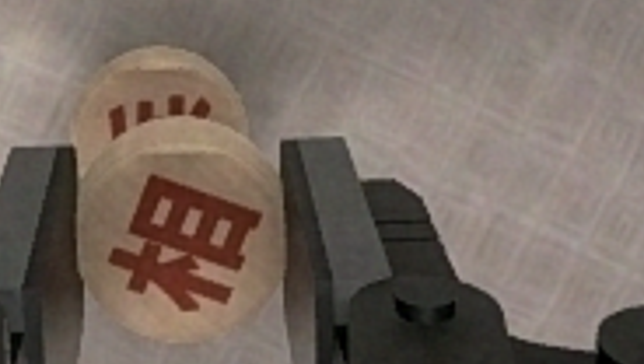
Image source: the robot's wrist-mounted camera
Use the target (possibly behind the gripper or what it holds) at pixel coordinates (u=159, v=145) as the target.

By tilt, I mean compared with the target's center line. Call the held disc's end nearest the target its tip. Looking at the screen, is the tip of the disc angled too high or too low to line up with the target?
Too high

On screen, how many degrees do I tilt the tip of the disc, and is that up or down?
6°, down

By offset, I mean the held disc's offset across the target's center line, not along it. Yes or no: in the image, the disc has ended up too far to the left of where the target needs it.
No
